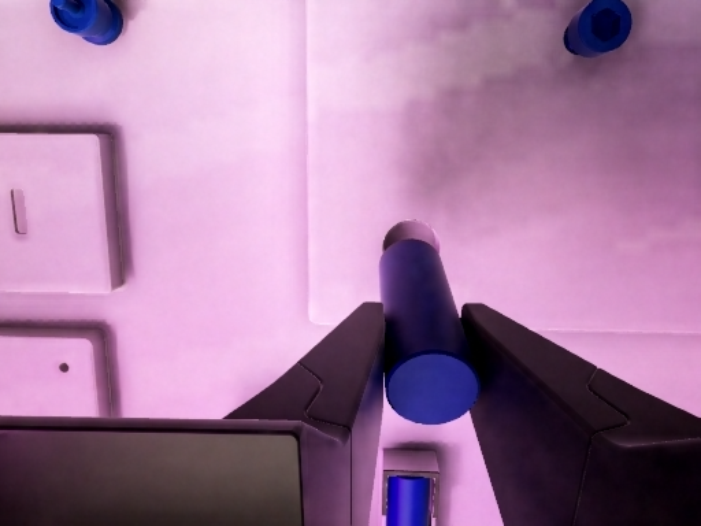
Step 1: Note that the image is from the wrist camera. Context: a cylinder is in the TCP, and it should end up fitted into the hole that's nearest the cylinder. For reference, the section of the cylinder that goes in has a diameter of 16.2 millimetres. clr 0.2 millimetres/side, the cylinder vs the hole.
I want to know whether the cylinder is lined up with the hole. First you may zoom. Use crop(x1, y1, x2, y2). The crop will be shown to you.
crop(280, 160, 510, 390)
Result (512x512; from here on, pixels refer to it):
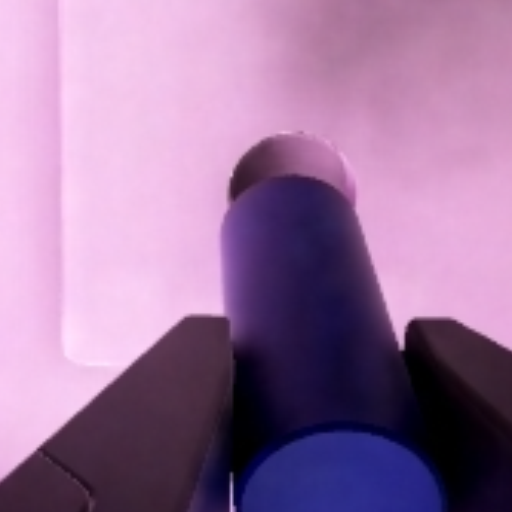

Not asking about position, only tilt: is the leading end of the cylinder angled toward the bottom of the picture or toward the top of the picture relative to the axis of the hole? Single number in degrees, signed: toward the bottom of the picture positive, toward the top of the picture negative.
-13.9

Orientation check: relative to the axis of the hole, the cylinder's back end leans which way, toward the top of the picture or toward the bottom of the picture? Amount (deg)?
Down, 13.9 degrees

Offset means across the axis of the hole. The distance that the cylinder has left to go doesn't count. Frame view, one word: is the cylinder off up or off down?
down

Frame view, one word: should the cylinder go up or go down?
up

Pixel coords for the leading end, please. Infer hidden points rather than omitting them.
(289, 238)

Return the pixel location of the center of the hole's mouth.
(292, 195)

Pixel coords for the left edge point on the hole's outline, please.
(228, 195)

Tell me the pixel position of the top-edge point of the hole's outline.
(293, 132)

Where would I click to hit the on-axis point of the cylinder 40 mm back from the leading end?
(322, 445)

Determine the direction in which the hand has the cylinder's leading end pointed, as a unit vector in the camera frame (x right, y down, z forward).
[0.04, -0.42, 0.91]

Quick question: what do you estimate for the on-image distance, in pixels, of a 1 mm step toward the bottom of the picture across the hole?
7.4

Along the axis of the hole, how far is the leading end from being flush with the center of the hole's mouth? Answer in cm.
Hard to tell when looking along the axis: about 1.40 to 3.00 cm. A side view would settle it.

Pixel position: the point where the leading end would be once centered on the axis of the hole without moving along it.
(304, 228)

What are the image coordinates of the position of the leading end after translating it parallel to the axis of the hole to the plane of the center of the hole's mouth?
(279, 203)
